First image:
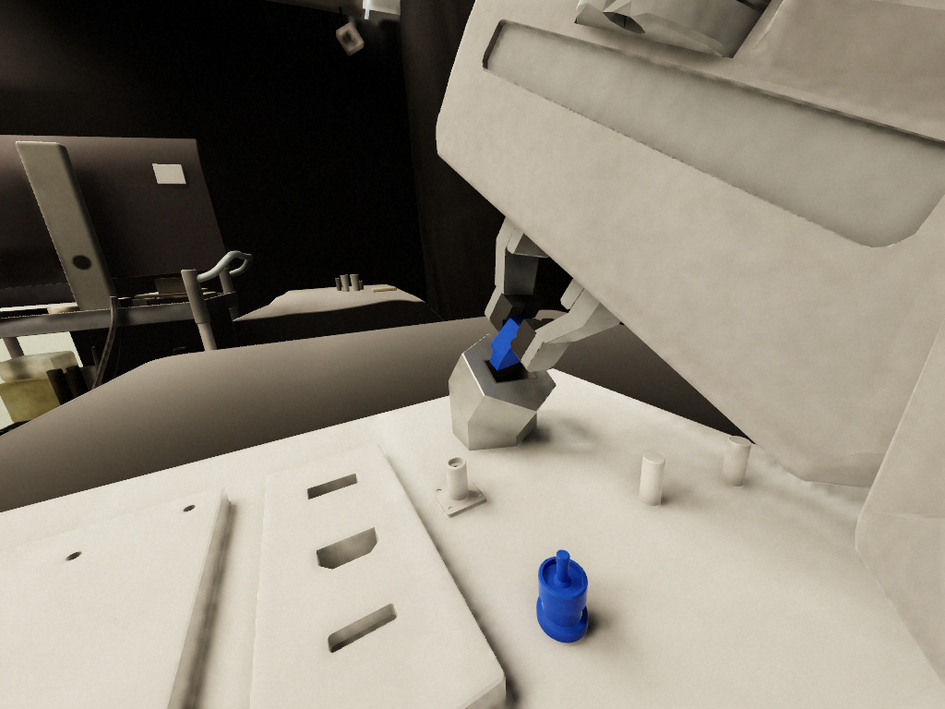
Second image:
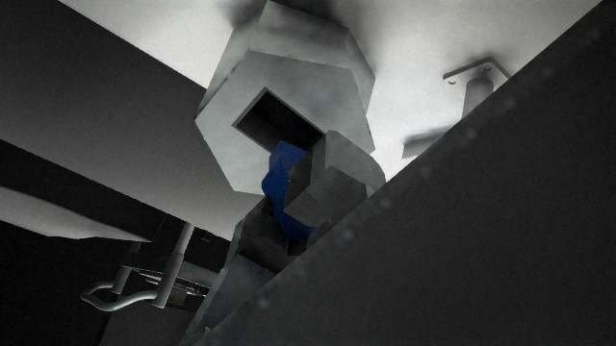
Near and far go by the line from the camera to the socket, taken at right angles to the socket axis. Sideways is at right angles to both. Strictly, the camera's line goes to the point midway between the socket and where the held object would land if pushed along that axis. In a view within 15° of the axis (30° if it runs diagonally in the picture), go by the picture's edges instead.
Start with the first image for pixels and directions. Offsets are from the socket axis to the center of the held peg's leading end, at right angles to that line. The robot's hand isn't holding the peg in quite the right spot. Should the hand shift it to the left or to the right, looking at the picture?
It should shift it to the right.
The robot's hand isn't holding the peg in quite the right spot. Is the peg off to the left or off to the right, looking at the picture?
It's off to the left.
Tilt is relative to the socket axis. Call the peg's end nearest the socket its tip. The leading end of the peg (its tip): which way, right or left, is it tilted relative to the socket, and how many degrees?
Right, 7°
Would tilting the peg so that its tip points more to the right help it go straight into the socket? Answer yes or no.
no
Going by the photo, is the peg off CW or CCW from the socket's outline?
It's off 10° CCW.
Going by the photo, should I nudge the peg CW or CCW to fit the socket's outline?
Nudge it 10° CW.
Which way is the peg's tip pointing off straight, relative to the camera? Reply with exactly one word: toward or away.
away
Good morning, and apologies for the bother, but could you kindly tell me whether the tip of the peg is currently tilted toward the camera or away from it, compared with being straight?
Away
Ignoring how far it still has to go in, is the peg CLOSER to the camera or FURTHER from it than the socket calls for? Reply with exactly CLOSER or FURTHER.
CLOSER
